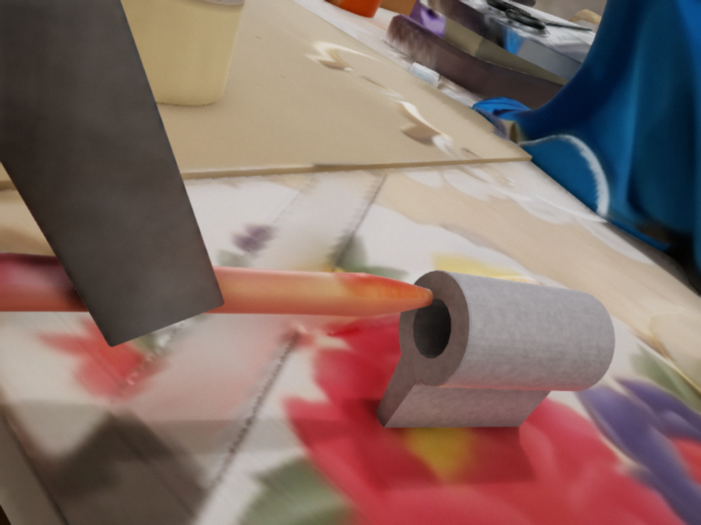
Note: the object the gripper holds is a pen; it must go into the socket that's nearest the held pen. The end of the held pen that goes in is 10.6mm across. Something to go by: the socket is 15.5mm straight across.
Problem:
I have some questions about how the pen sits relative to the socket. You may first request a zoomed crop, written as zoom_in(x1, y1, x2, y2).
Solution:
zoom_in(320, 190, 510, 380)
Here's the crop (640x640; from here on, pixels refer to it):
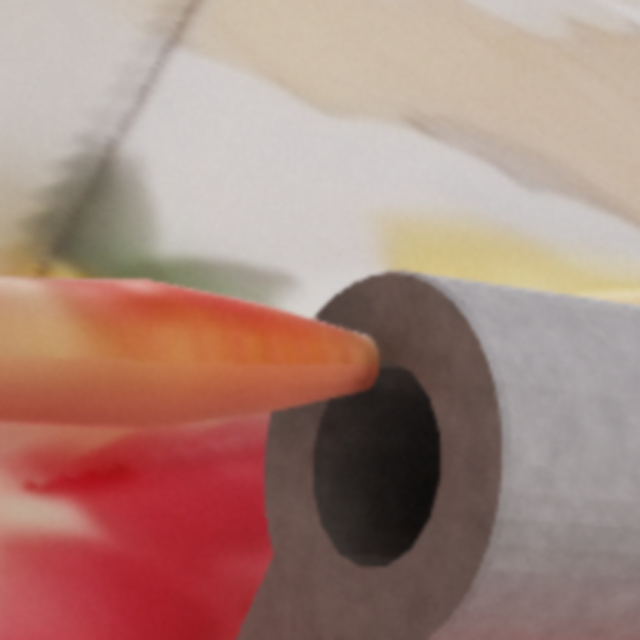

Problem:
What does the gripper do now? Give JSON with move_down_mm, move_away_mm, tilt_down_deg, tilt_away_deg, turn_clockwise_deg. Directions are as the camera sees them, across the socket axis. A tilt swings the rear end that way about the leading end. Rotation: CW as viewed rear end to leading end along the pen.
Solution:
{"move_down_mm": 7.5, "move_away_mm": -1.1, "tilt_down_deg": -4, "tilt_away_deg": 2, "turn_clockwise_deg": 0}

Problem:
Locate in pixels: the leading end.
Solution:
[361, 362]

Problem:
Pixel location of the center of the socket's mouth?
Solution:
[374, 463]

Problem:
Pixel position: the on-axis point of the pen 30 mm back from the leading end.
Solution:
[17, 350]

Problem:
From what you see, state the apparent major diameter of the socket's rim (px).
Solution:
206 px

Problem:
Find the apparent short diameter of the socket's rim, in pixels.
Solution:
127 px

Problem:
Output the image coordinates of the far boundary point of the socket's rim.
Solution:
[312, 455]

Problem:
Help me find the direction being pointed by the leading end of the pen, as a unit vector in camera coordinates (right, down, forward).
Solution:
[0.85, 0.06, 0.53]

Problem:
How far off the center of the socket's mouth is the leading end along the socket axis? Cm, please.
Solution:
0.13 cm

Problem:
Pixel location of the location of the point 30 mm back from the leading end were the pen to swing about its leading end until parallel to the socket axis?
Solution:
[13, 321]

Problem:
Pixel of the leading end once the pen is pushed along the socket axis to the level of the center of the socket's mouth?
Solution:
[374, 364]

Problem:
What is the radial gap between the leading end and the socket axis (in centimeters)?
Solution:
0.76 cm
